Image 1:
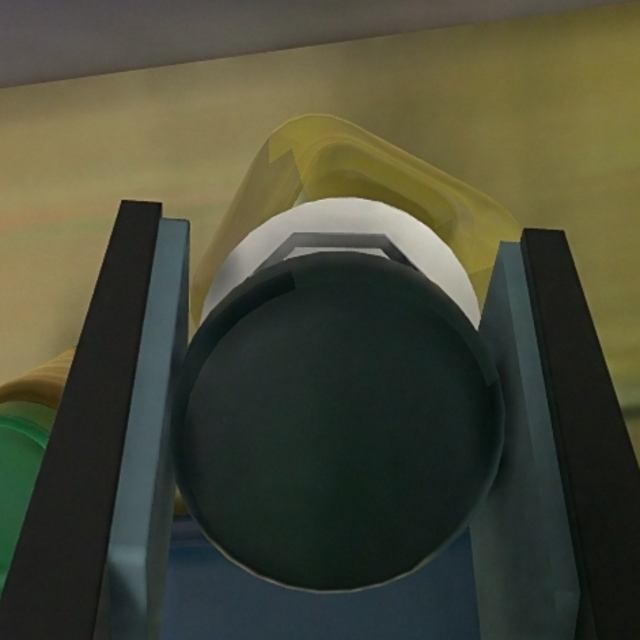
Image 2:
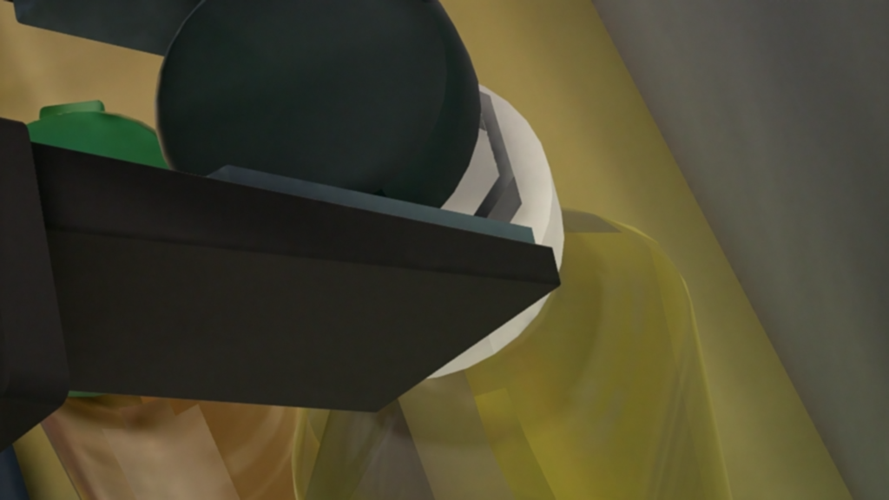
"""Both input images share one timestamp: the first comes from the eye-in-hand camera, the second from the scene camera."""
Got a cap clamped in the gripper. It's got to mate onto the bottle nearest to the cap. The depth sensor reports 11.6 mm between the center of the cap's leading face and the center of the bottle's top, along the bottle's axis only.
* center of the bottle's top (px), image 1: [337, 349]
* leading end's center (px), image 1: [332, 408]
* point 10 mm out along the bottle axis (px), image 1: [334, 363]
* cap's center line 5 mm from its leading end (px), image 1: [335, 422]
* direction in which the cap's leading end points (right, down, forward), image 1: [0.00, -0.03, 1.00]
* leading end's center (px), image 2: [325, 122]
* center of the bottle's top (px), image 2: [385, 170]
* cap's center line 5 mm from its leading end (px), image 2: [313, 100]
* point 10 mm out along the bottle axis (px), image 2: [368, 119]
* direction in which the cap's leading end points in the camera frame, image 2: [0.21, 0.40, 0.89]
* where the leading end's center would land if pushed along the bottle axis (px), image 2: [346, 181]
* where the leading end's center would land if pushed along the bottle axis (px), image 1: [336, 387]
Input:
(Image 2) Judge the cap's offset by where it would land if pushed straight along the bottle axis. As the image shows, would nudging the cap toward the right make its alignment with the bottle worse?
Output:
No
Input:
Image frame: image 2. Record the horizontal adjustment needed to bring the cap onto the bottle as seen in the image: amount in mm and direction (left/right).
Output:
4.2 mm right
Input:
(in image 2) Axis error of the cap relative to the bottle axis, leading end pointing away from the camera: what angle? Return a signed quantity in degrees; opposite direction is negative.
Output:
5
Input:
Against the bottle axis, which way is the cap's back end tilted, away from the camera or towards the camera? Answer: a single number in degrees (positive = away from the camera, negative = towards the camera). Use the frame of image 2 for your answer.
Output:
-5
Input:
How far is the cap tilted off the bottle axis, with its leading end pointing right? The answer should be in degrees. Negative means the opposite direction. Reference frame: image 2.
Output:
5
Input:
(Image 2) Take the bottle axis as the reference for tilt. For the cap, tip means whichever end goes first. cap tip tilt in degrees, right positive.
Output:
5
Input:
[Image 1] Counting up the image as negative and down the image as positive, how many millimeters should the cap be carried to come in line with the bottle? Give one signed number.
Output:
-4.2 mm
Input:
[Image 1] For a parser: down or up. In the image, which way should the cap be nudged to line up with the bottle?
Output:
up
